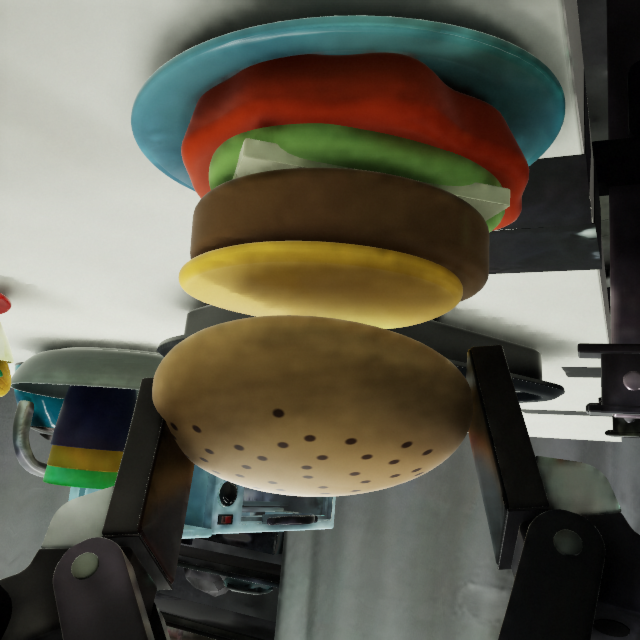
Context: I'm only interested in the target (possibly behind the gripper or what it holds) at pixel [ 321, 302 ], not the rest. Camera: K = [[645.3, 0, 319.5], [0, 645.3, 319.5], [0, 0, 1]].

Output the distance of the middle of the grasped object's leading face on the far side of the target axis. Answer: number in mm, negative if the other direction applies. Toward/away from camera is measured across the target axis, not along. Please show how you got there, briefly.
Leading end at (314, 384), target at (321, 302)
Gap along the axis ≈ 19.0 mm
Pushed straight on, it lands at (321, 302)
Its miss has a component of 0.6 px toward the camera
Scale that way ≈ 1.04 px/mm
Offset = 0.6 / 1.04 = 0.6 mm
Answer: -0.6
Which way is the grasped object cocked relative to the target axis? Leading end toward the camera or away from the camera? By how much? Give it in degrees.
19 deg away
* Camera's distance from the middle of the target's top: 14.9 cm
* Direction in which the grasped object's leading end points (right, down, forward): [0.06, -0.85, 0.52]
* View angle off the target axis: 76 deg
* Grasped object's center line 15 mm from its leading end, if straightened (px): (309, 452)
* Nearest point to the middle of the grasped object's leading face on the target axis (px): (314, 384)
